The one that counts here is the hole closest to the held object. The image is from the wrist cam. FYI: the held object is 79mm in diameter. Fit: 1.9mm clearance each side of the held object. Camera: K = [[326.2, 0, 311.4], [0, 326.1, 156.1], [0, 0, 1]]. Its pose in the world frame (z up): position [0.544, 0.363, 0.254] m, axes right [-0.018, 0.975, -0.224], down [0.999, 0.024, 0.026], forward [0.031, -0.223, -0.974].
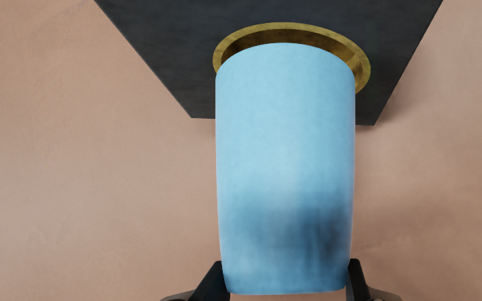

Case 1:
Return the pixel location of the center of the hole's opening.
(292, 74)

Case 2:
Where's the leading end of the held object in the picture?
(286, 88)

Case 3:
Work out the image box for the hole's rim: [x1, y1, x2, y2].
[221, 29, 362, 104]

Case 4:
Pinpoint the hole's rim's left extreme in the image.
(221, 68)

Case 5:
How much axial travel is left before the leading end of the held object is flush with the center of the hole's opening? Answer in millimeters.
11 mm

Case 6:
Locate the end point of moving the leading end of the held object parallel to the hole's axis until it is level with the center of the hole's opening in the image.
(287, 72)

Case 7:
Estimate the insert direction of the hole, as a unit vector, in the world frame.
[-0.95, -0.05, -0.31]

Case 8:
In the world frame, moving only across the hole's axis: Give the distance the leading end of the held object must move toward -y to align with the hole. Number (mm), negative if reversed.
-2

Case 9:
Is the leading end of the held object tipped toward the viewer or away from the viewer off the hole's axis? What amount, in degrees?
5° away

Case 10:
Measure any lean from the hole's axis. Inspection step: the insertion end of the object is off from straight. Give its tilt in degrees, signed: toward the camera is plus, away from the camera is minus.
-5°

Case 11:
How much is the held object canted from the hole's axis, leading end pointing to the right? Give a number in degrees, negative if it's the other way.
-3

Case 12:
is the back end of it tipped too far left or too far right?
right

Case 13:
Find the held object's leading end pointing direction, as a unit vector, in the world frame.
[-0.92, -0.13, -0.36]
